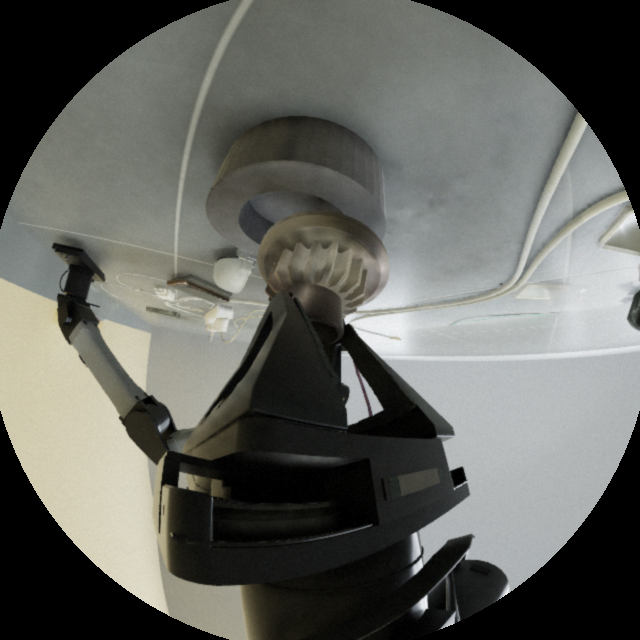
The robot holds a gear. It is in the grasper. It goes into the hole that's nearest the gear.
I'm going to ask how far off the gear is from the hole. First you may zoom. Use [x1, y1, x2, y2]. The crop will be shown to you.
[170, 70, 510, 410]
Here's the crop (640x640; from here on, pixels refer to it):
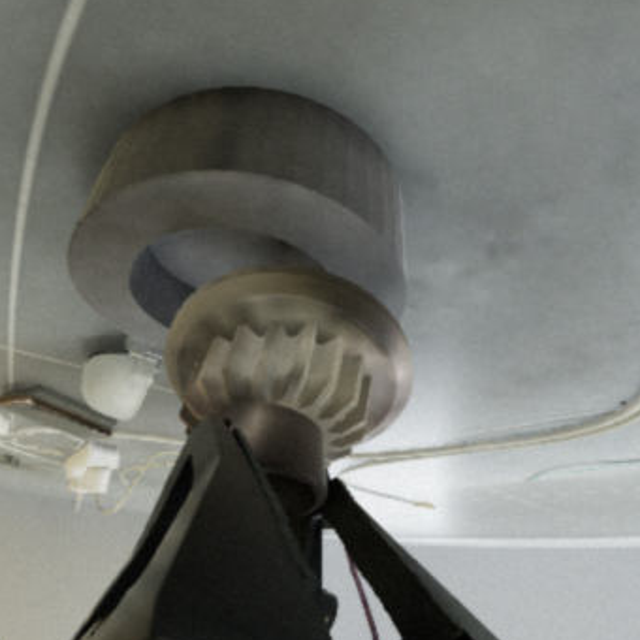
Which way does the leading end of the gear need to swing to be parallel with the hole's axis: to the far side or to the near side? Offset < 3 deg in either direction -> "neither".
Near side
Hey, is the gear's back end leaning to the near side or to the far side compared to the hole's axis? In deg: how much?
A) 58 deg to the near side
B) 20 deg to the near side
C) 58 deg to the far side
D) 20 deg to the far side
B
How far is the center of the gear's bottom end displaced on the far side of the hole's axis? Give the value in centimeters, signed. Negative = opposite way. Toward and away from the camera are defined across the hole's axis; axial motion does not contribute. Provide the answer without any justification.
-1.65
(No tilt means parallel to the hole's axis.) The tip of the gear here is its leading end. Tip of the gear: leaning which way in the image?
Right
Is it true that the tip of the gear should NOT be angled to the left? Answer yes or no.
no
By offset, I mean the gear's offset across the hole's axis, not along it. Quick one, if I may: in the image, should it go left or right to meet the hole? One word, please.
left
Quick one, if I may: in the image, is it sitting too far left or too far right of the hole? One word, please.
right
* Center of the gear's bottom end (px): x=287, y=369
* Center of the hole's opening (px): x=232, y=300
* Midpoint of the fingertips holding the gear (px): x=264, y=460
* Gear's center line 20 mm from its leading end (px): x=278, y=418
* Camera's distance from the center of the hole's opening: 16.9 cm
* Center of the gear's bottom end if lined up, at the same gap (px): x=218, y=379
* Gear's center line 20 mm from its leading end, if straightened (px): x=281, y=429
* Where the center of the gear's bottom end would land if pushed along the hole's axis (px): x=296, y=284
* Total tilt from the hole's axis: 20 deg
